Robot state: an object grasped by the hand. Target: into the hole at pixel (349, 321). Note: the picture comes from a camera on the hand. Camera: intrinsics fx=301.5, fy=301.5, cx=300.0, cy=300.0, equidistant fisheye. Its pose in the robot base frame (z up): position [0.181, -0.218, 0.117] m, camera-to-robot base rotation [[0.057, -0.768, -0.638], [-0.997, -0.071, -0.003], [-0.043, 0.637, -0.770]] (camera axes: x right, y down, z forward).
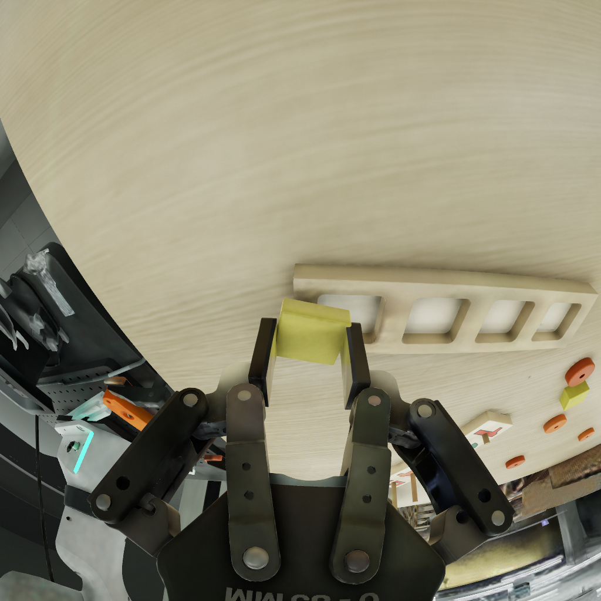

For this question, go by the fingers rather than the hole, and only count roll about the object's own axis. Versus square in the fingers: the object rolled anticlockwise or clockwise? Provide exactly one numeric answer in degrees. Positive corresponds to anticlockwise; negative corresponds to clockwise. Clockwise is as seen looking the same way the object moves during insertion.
-10

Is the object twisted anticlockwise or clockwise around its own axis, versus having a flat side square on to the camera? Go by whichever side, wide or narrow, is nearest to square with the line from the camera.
Clockwise

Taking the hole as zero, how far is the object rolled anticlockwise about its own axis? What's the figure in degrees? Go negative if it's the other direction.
-12

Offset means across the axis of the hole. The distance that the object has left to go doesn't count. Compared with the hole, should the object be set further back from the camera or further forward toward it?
Further back

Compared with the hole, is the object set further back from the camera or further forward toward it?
Further forward

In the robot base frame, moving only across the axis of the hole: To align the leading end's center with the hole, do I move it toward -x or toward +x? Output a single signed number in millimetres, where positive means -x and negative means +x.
6.3

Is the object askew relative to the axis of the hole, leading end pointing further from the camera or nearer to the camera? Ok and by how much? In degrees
1° further

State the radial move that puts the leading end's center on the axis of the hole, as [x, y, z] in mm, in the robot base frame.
[-6.3, -21.3, 0.0]

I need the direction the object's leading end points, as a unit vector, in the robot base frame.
[-0.02, -0.01, -1.00]

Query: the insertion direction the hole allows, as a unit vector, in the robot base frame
[0.00, 0.00, -1.00]
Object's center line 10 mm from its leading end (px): (309, 340)
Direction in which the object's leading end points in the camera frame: [0.05, -0.62, 0.78]
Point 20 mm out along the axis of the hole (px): (352, 349)
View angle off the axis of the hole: 44°
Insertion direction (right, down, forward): [0.04, -0.64, 0.77]
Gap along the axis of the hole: 11.7 mm
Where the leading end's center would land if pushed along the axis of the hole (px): (310, 310)
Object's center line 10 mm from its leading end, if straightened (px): (309, 340)
